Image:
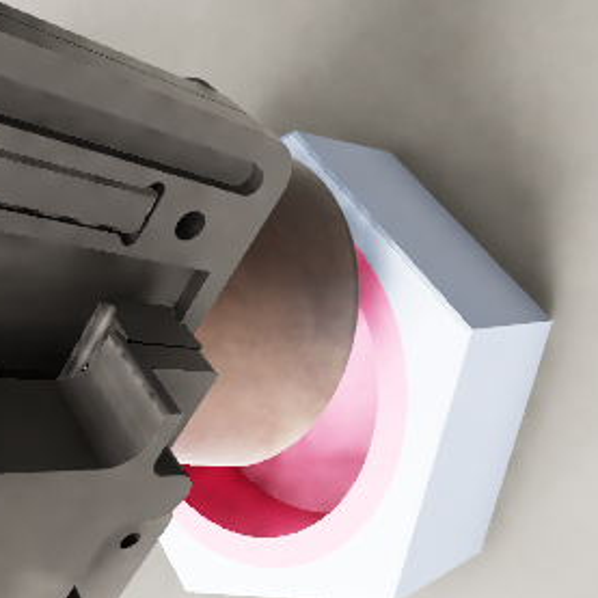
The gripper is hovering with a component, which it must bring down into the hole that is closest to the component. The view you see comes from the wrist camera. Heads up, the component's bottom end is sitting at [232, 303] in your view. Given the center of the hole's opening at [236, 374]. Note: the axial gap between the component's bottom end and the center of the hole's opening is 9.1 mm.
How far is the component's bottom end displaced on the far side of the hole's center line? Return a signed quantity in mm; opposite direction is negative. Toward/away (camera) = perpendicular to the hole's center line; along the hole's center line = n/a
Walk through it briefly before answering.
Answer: Leading end at [232, 303], hole at [236, 374]
Gap along the axis ≈ 9.1 mm
Pushed straight in, it lands at [254, 303]
Its miss has a component of 24.8 px towards the camera
Scale that way ≈ 2.87 px/mm
Offset = 24.8 / 2.87 = 8.6 mm
Answer: -8.6
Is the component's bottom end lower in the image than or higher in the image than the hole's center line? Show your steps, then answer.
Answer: Leading end at [232, 303], hole at [236, 374]
Gap along the axis ≈ 9.1 mm
Pushed straight in, it lands at [254, 303]
Its miss has a component of 69.3 px up in the image
Scale that way ≈ 3.75 px/mm
Offset = 69.3 / 3.75 = 18.5 mm
Answer: higher
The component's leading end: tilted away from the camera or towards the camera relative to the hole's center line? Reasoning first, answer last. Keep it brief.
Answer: Leading end at [232, 303]
10 mm back along its center line: [203, 299]
If it were straight, that would be at [206, 304]
The difference has a component of 2.2 px away from the camera
At about 2.97 px/mm, that's 2.2 / 2.97 = 0.7 mm
Its back end leans asin(0.7 / 10) = 4° that way, so its leading end points towards the camera
Answer: towards
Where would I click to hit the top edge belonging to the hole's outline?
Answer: [221, 218]
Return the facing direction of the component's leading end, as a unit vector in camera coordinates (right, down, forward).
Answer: [0.76, 0.16, 0.63]
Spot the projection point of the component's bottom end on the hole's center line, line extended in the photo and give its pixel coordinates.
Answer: [214, 377]
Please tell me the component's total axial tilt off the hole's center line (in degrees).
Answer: 10 degrees
